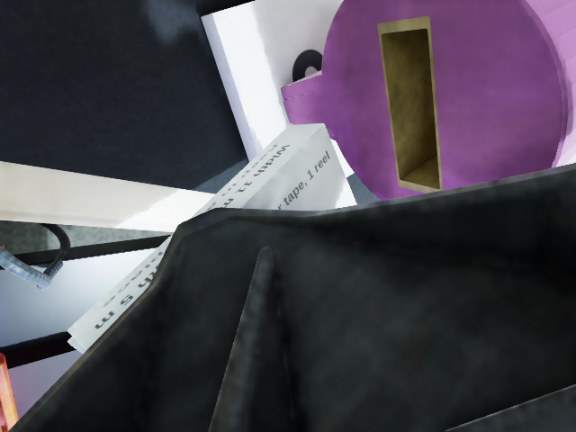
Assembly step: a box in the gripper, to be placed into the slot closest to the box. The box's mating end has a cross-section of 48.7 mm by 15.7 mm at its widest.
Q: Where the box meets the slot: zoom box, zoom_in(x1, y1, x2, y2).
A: zoom_in(220, 0, 560, 340)
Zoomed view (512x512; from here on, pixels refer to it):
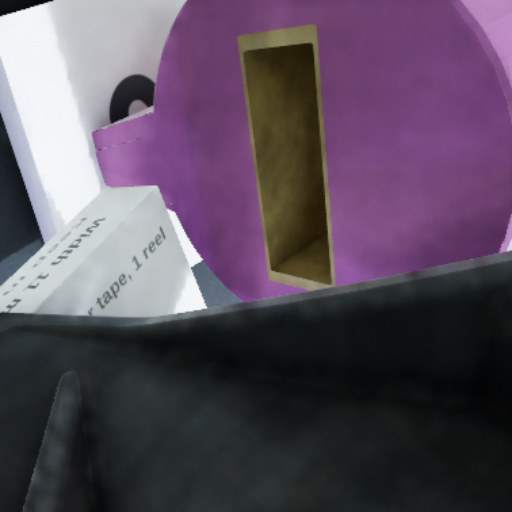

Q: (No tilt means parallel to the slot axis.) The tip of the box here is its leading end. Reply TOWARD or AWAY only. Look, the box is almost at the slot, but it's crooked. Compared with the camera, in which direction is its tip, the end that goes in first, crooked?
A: AWAY

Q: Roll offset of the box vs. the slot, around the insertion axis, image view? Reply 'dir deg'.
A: ccw 2

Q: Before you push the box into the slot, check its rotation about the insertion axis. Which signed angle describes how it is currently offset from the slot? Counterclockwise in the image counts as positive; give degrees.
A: +2°

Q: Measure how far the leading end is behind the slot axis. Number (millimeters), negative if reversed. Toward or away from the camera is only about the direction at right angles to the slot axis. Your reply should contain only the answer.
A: 27

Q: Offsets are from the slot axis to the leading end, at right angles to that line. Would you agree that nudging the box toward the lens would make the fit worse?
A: No

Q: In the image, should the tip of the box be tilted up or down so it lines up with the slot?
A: down

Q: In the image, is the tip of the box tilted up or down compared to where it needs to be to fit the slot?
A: up

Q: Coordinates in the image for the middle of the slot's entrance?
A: [289, 174]

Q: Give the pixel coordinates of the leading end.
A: [169, 274]

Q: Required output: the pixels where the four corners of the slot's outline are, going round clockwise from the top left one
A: [242, 51], [314, 41], [331, 285], [270, 271]

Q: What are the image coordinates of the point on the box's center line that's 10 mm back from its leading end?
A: [146, 301]

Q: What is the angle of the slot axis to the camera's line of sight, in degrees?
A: 42

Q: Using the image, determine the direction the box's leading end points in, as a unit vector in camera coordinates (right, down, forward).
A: [0.57, -0.66, 0.49]

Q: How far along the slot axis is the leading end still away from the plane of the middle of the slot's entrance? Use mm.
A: 20 mm

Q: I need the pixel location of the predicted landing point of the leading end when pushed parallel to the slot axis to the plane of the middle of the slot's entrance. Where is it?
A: [226, 238]

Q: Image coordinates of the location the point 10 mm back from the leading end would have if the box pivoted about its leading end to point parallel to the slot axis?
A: [137, 293]

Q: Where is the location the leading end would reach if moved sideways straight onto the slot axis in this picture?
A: [223, 212]
